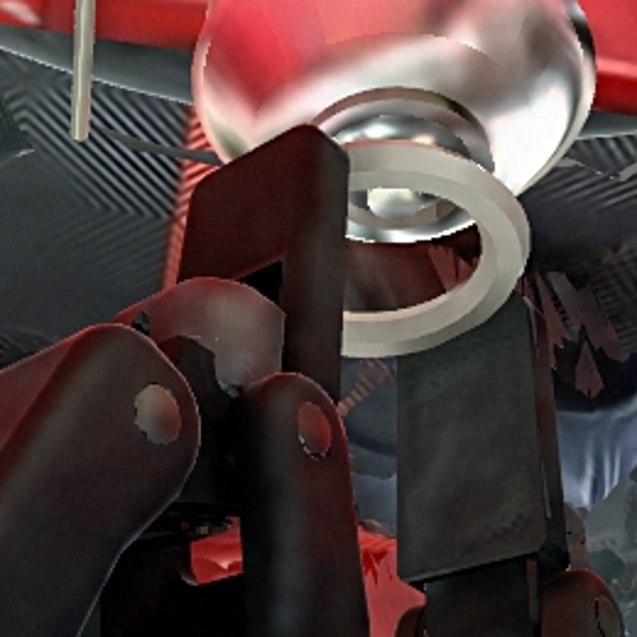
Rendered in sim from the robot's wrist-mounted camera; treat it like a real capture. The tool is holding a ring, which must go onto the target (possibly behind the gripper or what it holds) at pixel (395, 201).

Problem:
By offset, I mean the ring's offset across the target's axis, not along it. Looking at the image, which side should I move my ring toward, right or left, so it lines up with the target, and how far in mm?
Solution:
Right, 3.2 mm
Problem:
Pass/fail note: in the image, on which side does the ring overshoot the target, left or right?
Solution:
Left
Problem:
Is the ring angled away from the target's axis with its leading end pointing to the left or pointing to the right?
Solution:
Left
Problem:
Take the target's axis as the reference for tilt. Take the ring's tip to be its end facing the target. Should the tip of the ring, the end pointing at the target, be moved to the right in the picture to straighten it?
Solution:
Yes
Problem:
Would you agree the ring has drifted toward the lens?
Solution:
Yes
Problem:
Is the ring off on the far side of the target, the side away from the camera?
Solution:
No
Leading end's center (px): (374, 240)
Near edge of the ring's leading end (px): (369, 134)
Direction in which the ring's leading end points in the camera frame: [0.00, -0.69, 0.72]
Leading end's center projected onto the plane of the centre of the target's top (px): (372, 174)
